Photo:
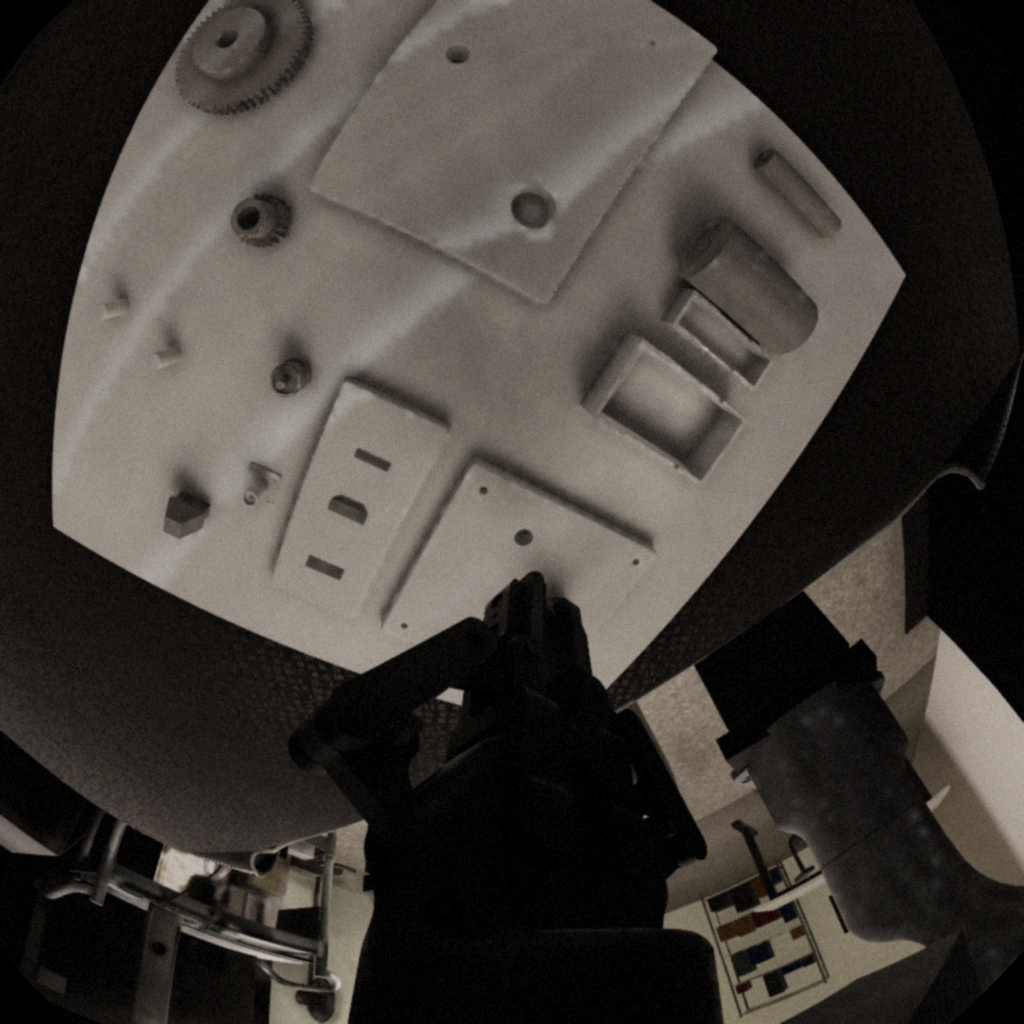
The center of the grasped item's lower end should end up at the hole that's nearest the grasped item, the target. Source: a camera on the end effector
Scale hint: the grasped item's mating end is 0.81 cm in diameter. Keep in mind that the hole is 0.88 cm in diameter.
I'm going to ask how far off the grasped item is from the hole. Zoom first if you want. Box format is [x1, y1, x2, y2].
[480, 490, 580, 590]
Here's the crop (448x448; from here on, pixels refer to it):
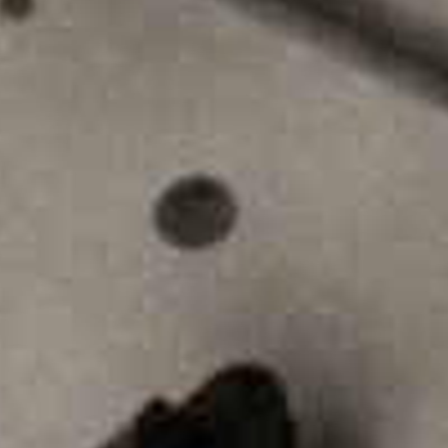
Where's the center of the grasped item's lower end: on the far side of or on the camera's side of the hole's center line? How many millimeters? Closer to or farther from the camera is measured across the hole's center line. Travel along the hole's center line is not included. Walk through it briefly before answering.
Leading end at (242, 397), hole at (195, 213)
Gap along the axis ≈ 29.8 mm
Pushed straight in, it lands at (200, 232)
Its miss has a component of 19.1 px away from the camera
Scale that way ≈ 7.85 px/mm
Offset = 19.1 / 7.85 = 2.4 mm
So: Far side, 2.4 mm
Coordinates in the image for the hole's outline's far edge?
(204, 247)
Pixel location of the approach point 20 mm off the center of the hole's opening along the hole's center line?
(222, 319)
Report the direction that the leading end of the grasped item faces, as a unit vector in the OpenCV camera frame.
[0.00, -0.41, 0.91]
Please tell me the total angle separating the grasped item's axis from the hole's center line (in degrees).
7°
